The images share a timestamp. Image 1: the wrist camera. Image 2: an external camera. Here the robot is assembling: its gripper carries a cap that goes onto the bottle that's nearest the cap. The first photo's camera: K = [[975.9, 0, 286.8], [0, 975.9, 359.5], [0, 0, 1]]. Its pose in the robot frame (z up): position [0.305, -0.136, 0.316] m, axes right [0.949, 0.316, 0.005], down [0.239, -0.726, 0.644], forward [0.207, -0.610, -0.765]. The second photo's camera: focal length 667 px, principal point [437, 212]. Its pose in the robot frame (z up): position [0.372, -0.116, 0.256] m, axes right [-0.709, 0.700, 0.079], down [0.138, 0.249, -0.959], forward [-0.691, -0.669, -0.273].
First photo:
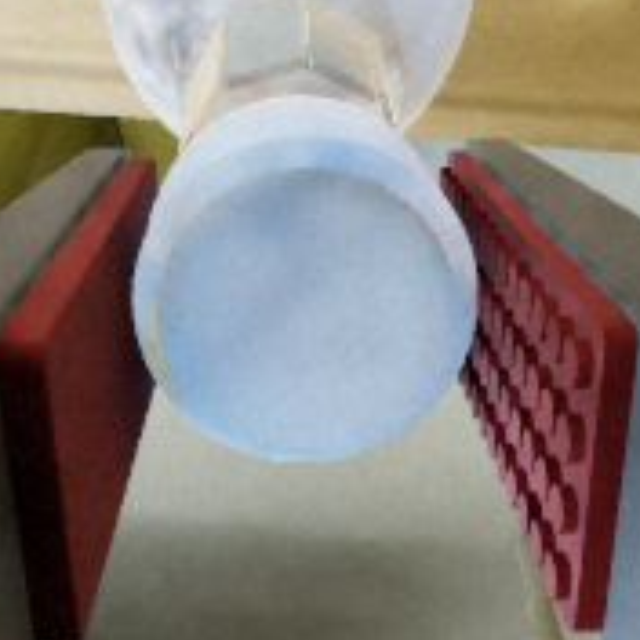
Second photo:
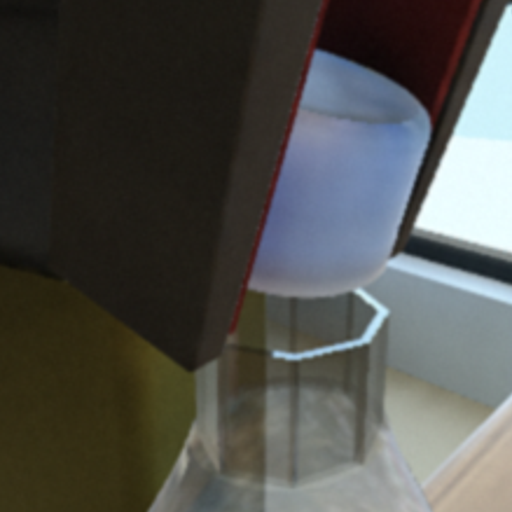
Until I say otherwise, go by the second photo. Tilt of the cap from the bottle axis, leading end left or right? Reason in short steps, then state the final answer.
Leading end at [274, 231]
20 mm back along its center line: [312, 96]
If it were straight, that would be at [276, 83]
The difference has a component of 35.1 px right
At about 8.09 px/mm, that's 35.1 / 8.09 = 4.3 mm
Its back end leans asin(4.3 / 20) = 12° that way, so its leading end points left
So: Left

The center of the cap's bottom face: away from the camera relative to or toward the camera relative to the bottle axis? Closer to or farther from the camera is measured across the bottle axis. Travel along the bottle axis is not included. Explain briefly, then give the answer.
The second photo: leading end at [274, 231], bottle at [294, 312]
The first photo: leading end at [298, 244], bottle at [294, 166]
Let g be the gap along the axis, d the offset away from the second photo's camera, and s the offset to the right in the second photo
s ≈ -2.8 mm
In the second photo it looks 11.0 mm out along the axis: 0.91 g + 0.42 d + 0.01 s = 11.0
In the first photo it looks 0.3 mm across the axis (right is positive): -0.79 d - 0.61 s = 0.3
Solving: g = 11.3 mm, d = 1.8 mm
So: Away

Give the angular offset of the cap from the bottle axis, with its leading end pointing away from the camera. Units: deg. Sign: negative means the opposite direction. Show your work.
If it were straight, the cap would be seen about 72° from end-on
It's seen about 61° from end-on
Its back end leans 72 - 61 = 11° toward the camera, so its leading end points away from the camera
So: 11

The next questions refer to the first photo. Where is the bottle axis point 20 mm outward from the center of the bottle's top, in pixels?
[296, 264]

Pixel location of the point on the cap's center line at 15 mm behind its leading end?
[303, 289]

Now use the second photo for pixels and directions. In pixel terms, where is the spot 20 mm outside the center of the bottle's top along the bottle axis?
[297, 172]

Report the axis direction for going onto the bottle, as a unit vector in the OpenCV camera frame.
[-0.08, 0.96, 0.27]

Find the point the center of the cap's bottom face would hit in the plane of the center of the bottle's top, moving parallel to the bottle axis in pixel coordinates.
[273, 307]

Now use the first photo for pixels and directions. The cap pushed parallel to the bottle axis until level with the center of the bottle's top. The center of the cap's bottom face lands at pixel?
[297, 191]
